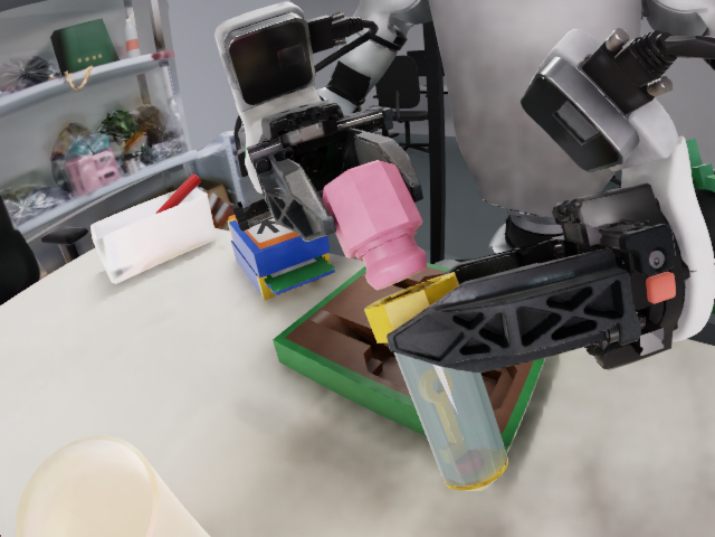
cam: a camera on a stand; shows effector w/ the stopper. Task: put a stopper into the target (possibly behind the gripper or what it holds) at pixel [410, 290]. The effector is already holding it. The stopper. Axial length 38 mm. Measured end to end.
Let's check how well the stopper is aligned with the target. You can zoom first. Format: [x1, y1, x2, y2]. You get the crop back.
[290, 130, 500, 340]
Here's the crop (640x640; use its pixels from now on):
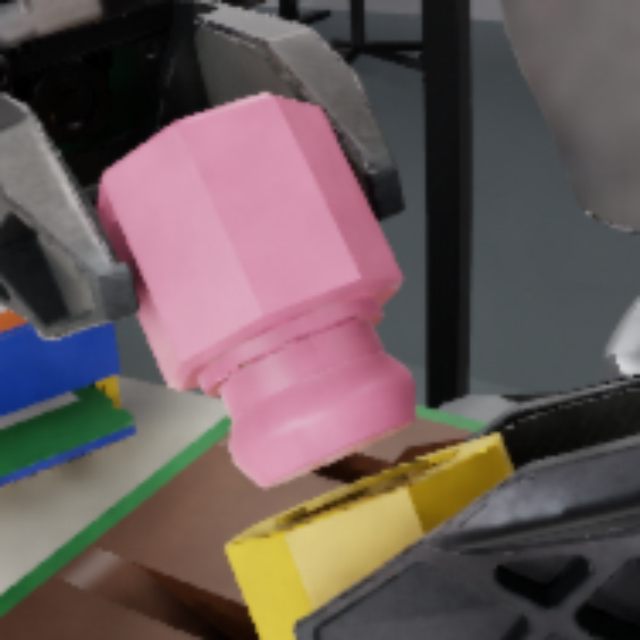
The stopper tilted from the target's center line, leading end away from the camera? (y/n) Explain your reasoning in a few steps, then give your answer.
If it were straight, the stopper would be seen about 88° from end-on
It's seen about 93° from end-on
Its back end leans 93 - 88 = 5° away from the camera, so its leading end points toward the camera
Final answer: No
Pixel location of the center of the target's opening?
[365, 487]
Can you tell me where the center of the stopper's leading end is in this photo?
[339, 455]
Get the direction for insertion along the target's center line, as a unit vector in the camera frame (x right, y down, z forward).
[0.36, 0.93, -0.03]
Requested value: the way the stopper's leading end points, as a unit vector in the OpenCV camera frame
[0.39, 0.91, -0.12]
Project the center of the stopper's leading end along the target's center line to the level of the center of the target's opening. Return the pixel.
[357, 501]
